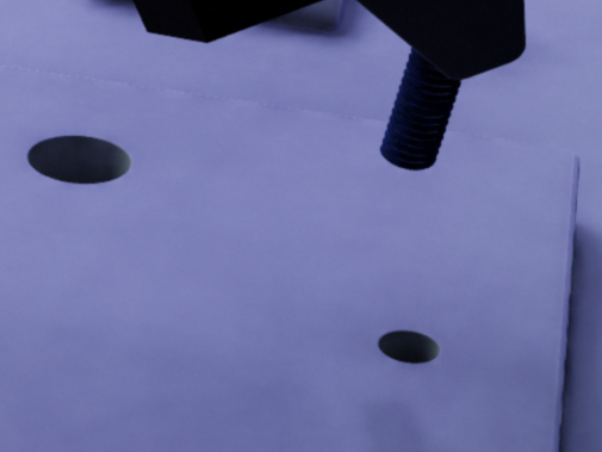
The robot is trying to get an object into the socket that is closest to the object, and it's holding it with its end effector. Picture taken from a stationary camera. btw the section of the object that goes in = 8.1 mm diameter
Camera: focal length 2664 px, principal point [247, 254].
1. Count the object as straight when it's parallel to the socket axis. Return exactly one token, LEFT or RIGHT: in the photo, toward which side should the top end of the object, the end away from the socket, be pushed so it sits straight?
LEFT

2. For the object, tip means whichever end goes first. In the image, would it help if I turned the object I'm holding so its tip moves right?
Yes

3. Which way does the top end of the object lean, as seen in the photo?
Right

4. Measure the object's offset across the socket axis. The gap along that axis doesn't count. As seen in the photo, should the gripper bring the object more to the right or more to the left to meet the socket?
It should bring it more to the right.

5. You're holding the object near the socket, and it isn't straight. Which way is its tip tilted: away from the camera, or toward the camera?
away
